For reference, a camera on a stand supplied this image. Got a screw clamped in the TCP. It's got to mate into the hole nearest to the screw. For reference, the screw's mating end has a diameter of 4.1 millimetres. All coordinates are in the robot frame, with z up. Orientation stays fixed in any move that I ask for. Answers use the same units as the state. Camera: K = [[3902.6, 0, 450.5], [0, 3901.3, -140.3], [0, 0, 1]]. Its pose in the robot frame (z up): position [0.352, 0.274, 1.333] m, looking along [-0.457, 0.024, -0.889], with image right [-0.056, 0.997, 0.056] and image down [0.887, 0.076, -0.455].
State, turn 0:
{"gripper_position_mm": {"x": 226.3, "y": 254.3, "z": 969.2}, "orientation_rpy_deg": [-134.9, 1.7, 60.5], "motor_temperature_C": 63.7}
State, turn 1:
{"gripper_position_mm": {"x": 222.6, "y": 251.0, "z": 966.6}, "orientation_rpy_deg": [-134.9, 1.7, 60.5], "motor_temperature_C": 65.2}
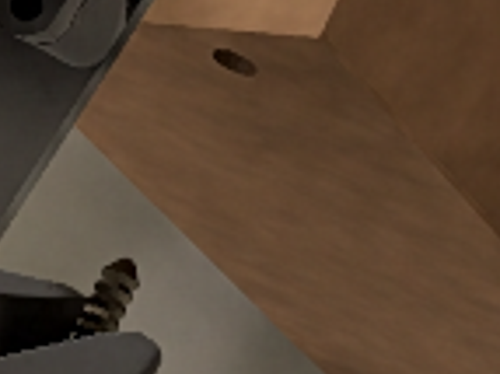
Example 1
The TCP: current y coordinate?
251.0

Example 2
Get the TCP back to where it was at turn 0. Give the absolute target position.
{"x": 226.3, "y": 254.3, "z": 969.2}

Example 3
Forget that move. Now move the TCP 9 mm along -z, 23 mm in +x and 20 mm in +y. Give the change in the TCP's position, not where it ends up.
{"x": 23.0, "y": 20.0, "z": -9.0}

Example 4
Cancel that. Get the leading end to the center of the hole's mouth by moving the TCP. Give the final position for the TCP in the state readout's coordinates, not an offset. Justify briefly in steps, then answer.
Now at {"x": 222.6, "y": 251.0, "z": 966.6}
Move by {"x": -20.7, "y": 8.8, "z": 3.5}
x: 222.6 - 20.7 = 201.9
y: 251.0 + 8.8 = 259.8
z: 966.6 + 3.5 = 970.1
So: {"x": 201.9, "y": 259.8, "z": 970.1}
